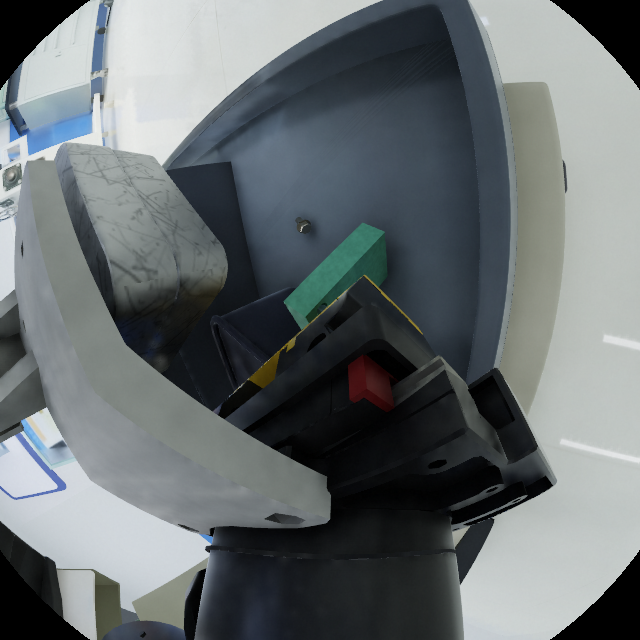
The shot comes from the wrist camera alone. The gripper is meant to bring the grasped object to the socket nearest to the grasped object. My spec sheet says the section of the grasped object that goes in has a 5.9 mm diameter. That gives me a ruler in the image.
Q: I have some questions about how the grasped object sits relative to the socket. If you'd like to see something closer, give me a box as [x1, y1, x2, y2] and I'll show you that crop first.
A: [270, 260, 370, 360]
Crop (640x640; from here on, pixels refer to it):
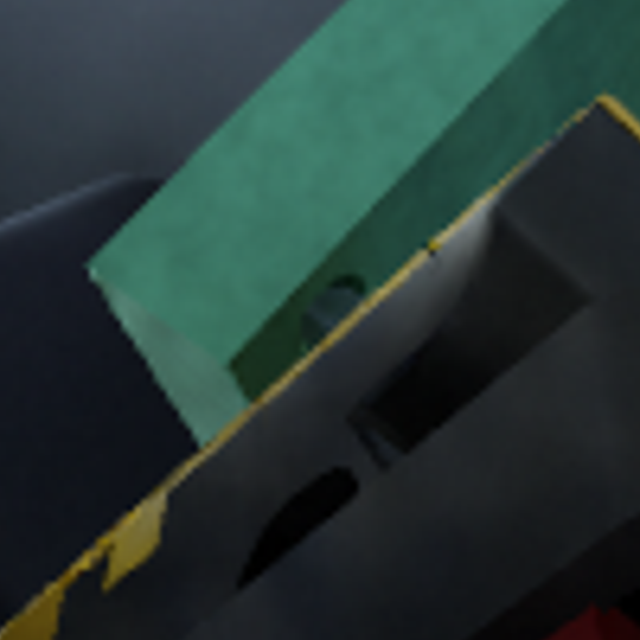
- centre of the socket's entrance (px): [334, 316]
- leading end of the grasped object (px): [329, 318]
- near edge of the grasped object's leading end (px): [309, 305]
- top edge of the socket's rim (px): [361, 275]
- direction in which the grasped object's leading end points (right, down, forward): [-0.63, -0.46, 0.63]
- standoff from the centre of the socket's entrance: 1 mm
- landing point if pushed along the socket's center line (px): [322, 314]
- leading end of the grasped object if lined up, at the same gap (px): [340, 320]
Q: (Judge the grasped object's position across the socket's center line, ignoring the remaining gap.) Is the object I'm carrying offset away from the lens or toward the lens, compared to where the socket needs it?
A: It's offset toward the lens.
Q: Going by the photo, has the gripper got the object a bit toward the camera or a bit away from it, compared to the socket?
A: A bit toward the camera, 2 mm.
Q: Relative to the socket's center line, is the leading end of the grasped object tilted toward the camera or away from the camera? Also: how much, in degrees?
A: away, 10°
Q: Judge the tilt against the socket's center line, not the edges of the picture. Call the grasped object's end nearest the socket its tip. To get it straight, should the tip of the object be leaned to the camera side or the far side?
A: Lean it 10° to the camera side.
